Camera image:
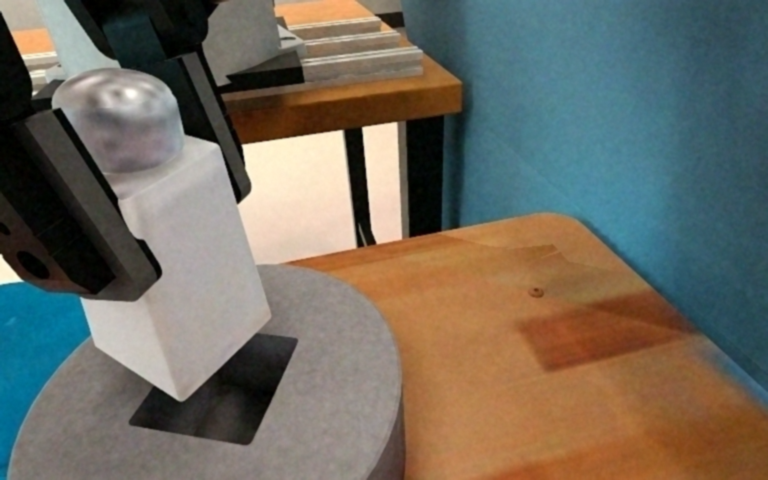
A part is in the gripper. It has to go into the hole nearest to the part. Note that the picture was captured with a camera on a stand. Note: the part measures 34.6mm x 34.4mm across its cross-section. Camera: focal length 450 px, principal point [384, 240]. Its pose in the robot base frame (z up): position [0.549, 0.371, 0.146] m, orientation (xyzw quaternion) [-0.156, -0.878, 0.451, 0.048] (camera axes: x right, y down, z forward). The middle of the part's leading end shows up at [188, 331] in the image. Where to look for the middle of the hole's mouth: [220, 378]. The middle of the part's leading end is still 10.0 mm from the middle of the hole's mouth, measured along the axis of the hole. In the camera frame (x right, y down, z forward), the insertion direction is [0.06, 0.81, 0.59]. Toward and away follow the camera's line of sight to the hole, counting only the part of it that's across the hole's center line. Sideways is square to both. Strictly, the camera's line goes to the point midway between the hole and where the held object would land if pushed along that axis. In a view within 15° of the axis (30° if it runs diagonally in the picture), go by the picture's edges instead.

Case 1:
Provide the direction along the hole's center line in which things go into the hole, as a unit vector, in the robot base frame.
[0.00, 0.00, -1.00]
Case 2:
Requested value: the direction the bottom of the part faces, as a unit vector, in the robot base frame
[0.09, -0.06, -0.99]
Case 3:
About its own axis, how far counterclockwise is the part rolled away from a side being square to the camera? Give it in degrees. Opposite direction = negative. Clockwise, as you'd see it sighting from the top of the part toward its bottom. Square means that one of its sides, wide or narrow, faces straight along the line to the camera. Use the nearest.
30
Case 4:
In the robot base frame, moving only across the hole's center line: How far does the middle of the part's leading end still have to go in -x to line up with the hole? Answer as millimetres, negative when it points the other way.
6.0
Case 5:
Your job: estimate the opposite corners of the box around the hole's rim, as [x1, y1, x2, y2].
[126, 325, 299, 446]
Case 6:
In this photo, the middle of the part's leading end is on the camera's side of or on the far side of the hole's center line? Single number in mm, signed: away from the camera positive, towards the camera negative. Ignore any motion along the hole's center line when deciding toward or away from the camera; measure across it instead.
12.8
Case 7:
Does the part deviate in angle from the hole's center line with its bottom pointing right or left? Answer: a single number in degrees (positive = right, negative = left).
-4
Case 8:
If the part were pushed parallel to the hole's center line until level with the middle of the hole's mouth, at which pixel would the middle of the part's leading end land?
[198, 354]
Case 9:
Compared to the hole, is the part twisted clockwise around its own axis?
Yes
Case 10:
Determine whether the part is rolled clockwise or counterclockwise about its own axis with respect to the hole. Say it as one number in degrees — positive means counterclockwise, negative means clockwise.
-18
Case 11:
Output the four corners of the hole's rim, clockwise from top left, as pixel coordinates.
[196, 325], [299, 338], [250, 446], [126, 424]
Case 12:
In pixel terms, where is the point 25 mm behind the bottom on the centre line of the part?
[167, 266]
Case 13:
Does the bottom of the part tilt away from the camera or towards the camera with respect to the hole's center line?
Away
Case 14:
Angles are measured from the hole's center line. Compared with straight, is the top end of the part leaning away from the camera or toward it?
Toward
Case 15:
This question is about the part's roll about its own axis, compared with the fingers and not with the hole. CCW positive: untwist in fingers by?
+12°
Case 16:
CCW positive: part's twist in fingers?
-12°
